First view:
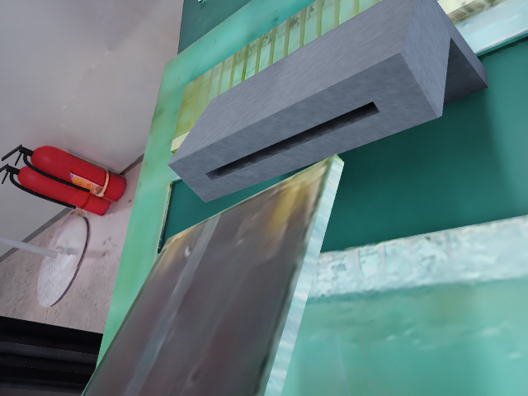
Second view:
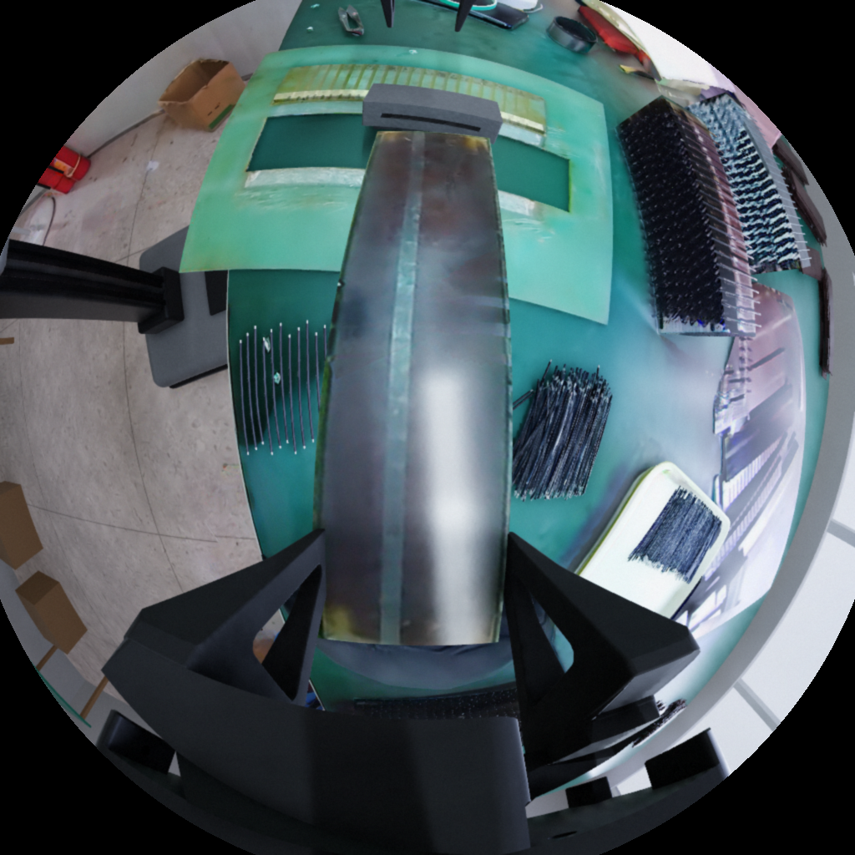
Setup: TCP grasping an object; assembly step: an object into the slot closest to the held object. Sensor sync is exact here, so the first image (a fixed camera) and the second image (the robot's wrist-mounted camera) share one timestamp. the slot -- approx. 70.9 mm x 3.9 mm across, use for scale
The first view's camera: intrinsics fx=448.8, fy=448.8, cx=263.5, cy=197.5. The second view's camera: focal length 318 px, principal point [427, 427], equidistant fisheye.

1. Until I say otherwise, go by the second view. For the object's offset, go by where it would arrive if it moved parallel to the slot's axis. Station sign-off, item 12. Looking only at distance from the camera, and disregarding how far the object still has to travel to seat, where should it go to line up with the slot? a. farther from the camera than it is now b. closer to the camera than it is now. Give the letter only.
a
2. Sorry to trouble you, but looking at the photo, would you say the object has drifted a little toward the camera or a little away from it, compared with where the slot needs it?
toward
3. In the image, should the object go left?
Yes
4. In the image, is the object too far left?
No
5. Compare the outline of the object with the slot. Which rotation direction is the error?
Counterclockwise
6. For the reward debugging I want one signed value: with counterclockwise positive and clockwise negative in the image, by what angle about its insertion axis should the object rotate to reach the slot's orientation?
-6°
